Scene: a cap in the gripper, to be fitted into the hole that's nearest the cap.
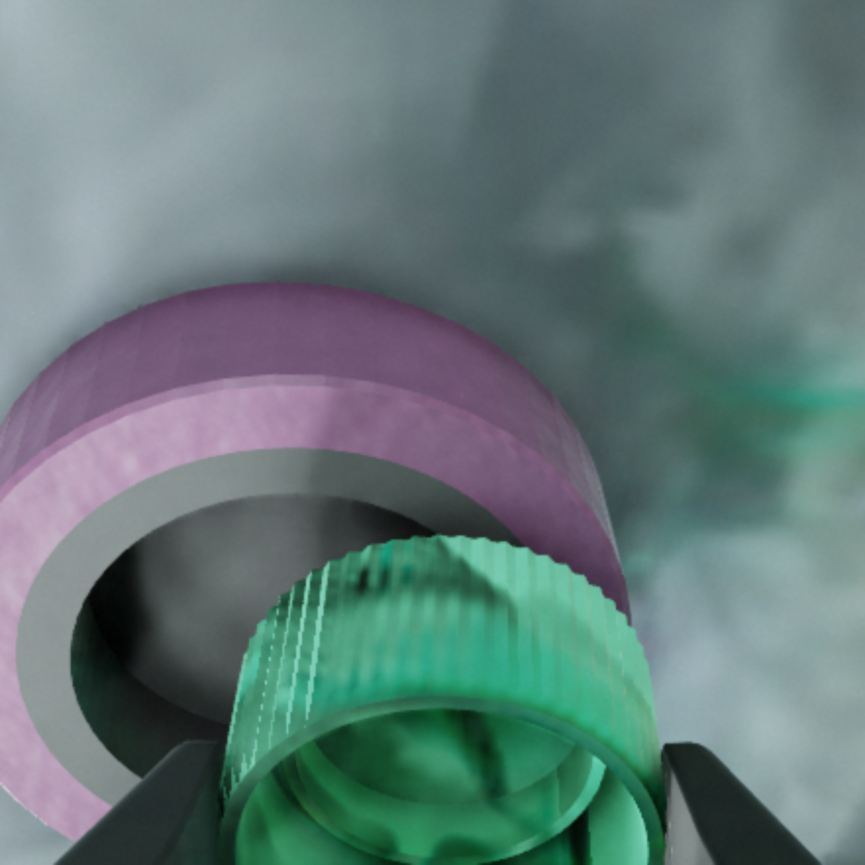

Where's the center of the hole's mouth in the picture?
[293, 668]

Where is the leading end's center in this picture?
[446, 689]

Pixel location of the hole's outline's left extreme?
[71, 680]

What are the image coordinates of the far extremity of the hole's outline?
[304, 819]

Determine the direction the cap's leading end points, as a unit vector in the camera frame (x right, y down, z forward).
[-0.01, -0.53, 0.85]

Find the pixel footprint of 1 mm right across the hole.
12.9

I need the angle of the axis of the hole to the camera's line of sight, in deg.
42.7°

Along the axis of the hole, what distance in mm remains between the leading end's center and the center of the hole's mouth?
3 mm

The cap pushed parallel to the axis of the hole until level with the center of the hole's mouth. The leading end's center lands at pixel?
[443, 664]

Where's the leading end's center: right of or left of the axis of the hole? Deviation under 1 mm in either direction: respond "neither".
Right

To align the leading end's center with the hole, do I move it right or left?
Left

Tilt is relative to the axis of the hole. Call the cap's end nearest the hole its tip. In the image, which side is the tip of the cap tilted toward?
Right

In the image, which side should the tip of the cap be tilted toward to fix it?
Left

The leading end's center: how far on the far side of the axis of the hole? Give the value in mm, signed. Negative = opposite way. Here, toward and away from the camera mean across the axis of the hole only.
0
